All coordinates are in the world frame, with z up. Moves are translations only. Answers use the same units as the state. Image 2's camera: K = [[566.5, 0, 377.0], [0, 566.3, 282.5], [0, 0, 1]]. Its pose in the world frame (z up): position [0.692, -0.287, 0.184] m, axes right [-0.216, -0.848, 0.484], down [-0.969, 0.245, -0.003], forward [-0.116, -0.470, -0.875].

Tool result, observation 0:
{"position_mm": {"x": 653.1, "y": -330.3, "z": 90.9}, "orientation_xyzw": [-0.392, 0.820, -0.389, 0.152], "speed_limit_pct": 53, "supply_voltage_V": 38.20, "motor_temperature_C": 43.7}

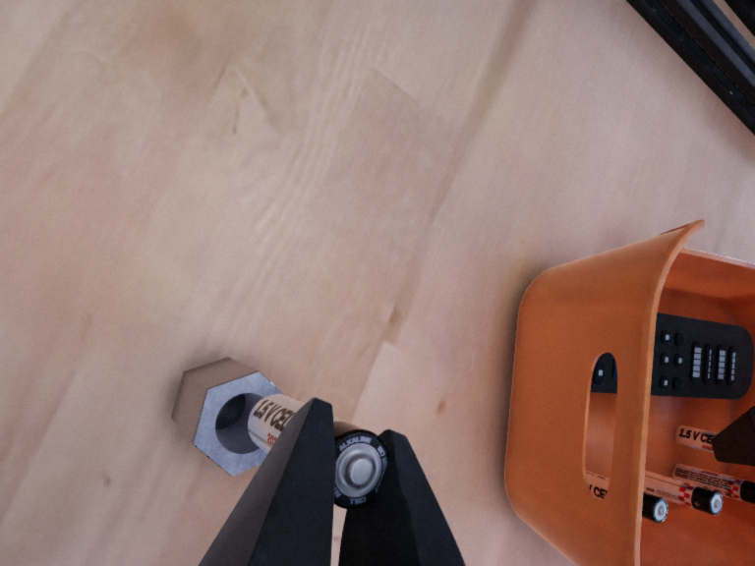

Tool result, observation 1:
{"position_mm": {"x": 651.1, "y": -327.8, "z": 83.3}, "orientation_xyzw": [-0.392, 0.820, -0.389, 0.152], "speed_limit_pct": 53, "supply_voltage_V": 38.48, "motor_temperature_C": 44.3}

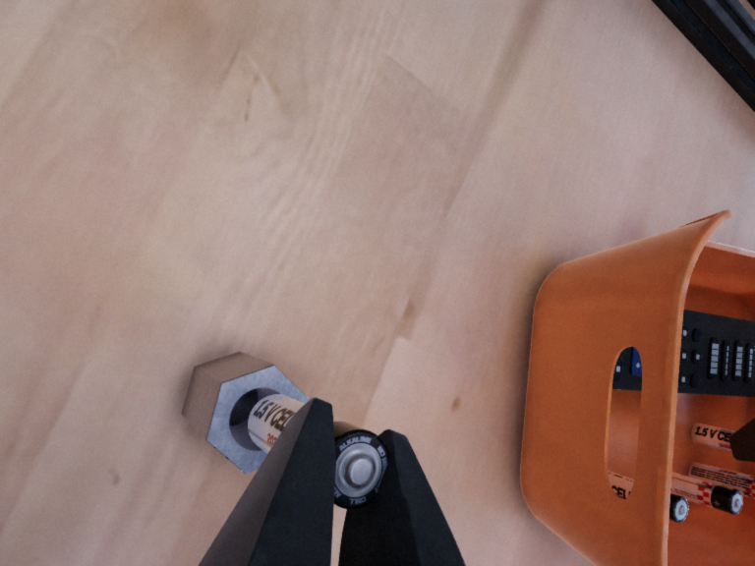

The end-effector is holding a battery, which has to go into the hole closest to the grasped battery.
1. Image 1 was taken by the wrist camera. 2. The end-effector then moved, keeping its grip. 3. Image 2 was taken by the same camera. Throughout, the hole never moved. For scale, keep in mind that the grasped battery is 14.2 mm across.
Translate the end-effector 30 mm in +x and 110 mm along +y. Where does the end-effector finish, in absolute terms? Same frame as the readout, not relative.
{"x": 681.1, "y": -217.8, "z": 83.3}

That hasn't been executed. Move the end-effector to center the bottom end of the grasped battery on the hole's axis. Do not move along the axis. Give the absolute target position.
{"x": 650.3, "y": -326.7, "z": 83.3}
